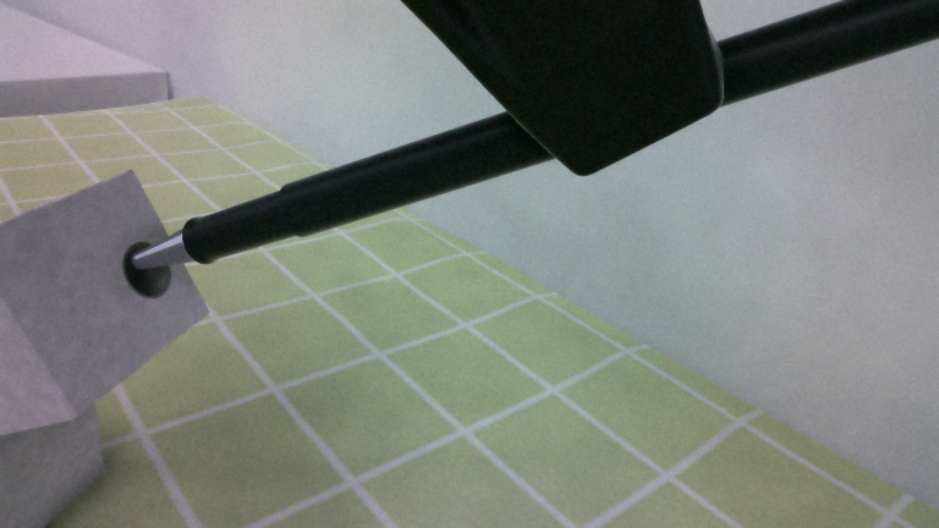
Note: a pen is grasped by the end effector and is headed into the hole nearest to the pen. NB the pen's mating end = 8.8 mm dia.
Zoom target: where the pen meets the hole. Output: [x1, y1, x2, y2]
[0, 120, 240, 360]
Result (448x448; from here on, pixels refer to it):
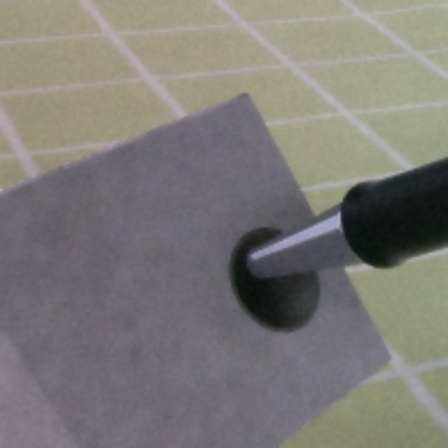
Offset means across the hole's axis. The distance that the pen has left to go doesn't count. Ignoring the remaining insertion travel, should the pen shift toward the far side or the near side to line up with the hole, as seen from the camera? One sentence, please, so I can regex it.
It should shift toward the far side.
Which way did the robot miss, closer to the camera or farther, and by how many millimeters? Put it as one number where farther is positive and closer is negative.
-4.0 mm
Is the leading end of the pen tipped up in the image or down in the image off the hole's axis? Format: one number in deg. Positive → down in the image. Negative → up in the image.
0
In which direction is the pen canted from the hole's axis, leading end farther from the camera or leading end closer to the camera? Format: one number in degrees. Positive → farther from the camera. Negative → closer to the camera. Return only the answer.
-1
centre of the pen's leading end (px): (258, 263)
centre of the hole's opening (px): (276, 280)
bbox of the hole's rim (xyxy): [233, 232, 315, 327]
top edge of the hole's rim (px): (257, 233)
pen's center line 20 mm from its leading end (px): (412, 214)
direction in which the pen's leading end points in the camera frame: [-0.91, 0.23, 0.36]
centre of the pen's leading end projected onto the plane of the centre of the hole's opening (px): (239, 269)
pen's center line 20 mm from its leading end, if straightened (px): (410, 213)
